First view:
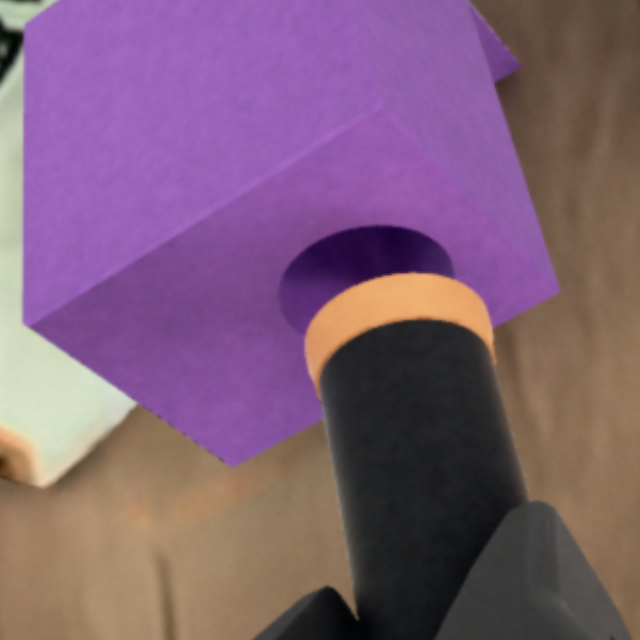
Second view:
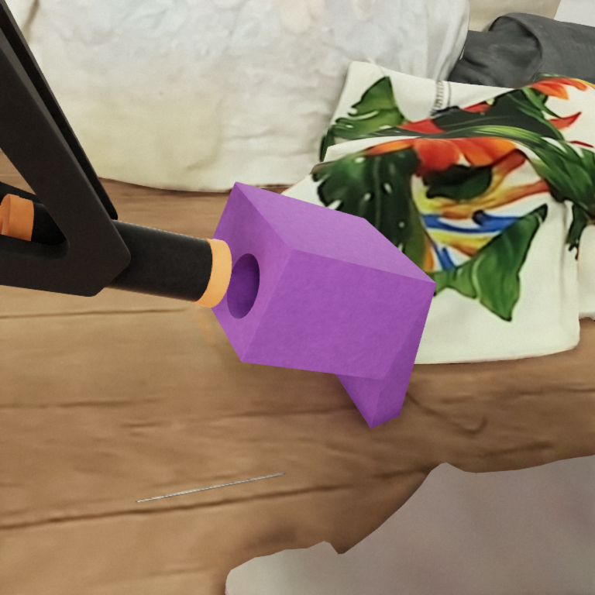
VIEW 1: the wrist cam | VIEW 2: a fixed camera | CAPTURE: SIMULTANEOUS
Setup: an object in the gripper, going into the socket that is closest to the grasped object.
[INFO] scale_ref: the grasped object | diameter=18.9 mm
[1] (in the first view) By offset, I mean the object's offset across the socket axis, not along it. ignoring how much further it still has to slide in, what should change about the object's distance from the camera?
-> make it farther

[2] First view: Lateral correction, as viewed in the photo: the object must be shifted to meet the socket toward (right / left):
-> Left

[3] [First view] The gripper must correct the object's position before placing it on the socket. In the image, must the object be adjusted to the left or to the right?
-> To the left

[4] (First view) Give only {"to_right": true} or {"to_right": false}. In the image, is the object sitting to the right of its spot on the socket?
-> {"to_right": true}
